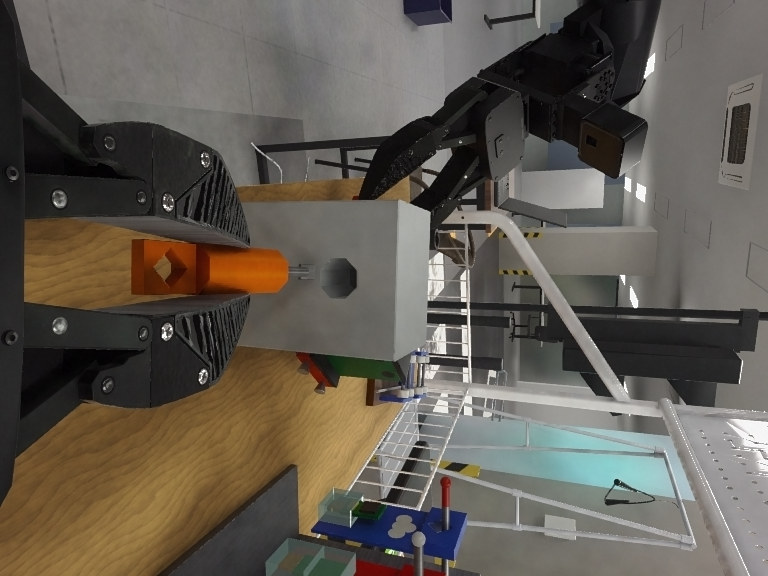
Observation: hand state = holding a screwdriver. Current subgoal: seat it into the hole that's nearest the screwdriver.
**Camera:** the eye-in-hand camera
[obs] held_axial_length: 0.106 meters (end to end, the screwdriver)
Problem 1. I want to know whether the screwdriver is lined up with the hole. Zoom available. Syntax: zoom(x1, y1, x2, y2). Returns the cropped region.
zoom(200, 170, 370, 340)
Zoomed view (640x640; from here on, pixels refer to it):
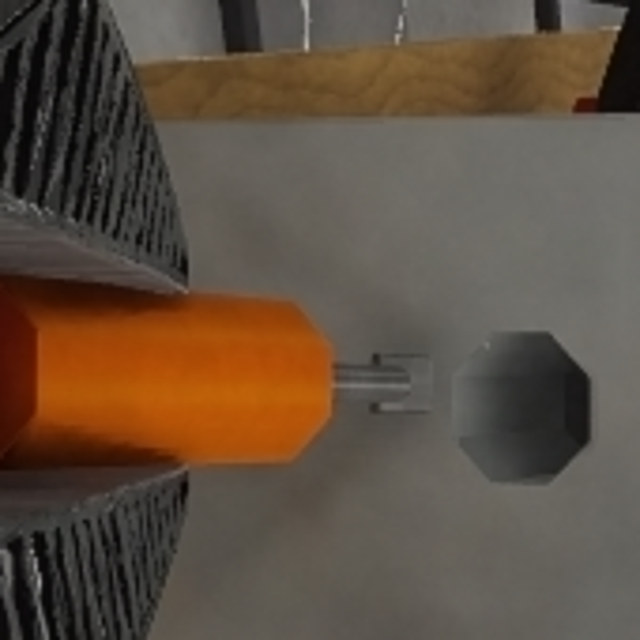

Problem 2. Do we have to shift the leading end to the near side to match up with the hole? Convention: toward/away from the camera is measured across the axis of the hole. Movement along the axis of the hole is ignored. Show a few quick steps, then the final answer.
Leading end at [428, 385], hole at [520, 408]
Gap along the axis ≈ 5.2 mm
Pushed straight in, it lands at [445, 384]
Its miss has a component of 73.3 px to the far side
Scale that way ≈ 6.46 px/mm
Offset = 73.3 / 6.46 = 11.3 mm
Answer: yes

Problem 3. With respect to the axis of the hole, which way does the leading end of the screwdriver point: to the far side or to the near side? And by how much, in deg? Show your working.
If it were straight, the screwdriver would be seen about 28° from end-on
It's seen about 32° from end-on
Its rear end leans 32 - 28 = 4° to the far side, so its leading end points to the near side
Answer: near side, 4°

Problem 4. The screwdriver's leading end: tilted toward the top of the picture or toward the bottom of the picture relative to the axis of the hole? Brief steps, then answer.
Leading end at [428, 385]
50 mm back along its center line: [191, 378]
If it were straight, that would be at [217, 390]
The difference has a component of 13.5 px toward the top of the picture
At about 8.86 px/mm, that's 13.5 / 8.86 = 1.5 mm
Its rear end leans asin(1.5 / 50) = 2° that way, so its leading end points toward the bottom of the picture
Answer: down

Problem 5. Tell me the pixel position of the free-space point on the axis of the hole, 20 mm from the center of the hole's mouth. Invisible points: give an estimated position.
[453, 411]

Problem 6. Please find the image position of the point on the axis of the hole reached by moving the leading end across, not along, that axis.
[503, 409]
